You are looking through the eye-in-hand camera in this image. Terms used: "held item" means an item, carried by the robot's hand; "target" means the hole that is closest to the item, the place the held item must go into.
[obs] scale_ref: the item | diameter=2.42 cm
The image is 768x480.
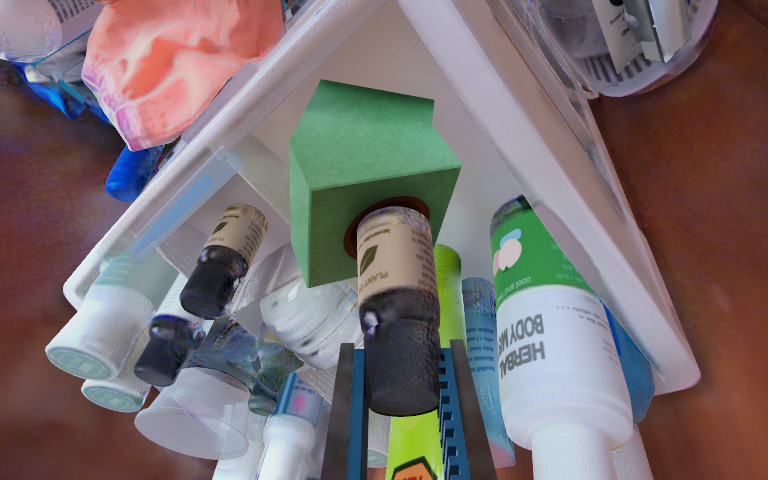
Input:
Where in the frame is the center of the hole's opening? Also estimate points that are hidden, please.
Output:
x=387, y=231

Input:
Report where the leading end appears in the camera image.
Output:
x=393, y=228

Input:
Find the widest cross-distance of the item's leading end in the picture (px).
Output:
73 px

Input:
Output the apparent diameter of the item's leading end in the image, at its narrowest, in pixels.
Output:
48 px

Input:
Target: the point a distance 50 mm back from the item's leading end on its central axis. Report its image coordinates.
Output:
x=403, y=373

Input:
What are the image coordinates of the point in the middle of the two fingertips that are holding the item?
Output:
x=402, y=364

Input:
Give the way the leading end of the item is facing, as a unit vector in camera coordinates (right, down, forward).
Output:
[-0.04, -0.77, 0.64]

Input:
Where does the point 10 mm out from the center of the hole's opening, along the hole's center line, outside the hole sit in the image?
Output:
x=398, y=251

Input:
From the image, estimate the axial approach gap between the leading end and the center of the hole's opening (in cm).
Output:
0.64 cm

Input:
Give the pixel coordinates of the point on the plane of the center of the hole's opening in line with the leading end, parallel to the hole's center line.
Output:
x=386, y=215

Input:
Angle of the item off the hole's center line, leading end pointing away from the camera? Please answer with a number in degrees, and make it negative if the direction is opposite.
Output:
+8

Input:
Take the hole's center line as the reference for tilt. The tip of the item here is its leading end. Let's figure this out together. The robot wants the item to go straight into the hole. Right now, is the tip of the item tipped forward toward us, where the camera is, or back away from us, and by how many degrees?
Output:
Back away from us, 8 degrees.

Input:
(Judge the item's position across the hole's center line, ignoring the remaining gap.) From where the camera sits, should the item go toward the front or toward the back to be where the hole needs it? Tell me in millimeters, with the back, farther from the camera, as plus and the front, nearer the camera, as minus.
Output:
+8.2 mm

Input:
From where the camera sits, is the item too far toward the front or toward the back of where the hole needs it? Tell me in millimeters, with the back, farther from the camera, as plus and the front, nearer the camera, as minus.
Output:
-8.2 mm

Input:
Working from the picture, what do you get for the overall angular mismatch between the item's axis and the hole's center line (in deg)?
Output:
20°
